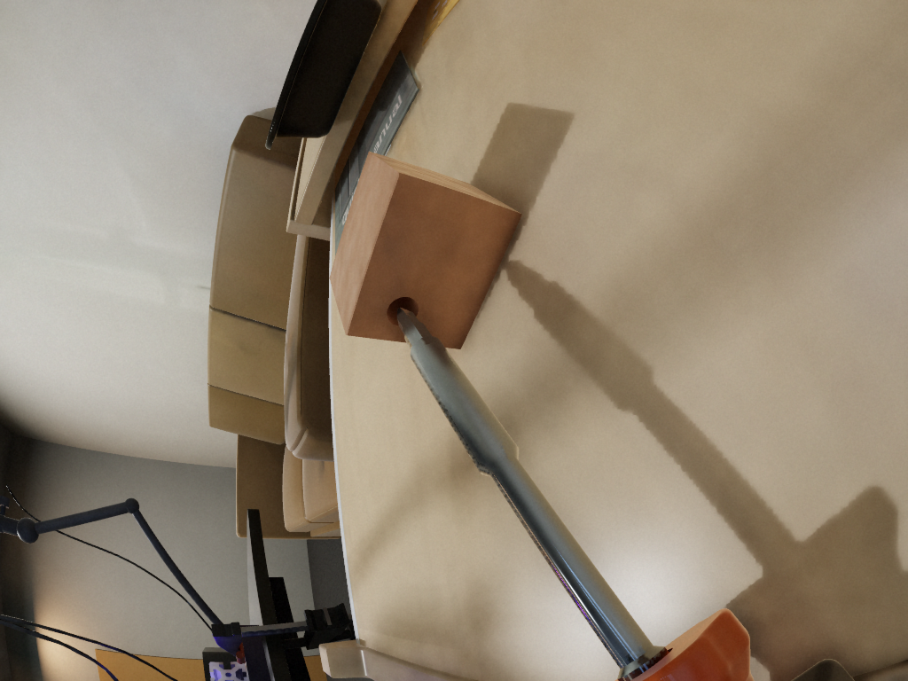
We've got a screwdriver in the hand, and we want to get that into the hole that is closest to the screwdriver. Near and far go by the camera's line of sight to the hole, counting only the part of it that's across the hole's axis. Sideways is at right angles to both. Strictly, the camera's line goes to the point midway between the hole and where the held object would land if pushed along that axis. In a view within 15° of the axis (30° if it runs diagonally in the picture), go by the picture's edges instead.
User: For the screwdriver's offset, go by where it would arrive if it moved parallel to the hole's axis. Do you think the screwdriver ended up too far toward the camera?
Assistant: Yes
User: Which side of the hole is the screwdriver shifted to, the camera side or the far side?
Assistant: The camera side, 1.6 mm.
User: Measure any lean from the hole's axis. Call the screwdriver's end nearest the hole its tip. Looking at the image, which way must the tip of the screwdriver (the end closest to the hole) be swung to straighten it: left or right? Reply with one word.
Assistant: right
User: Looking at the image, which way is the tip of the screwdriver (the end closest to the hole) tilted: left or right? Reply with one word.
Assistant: left
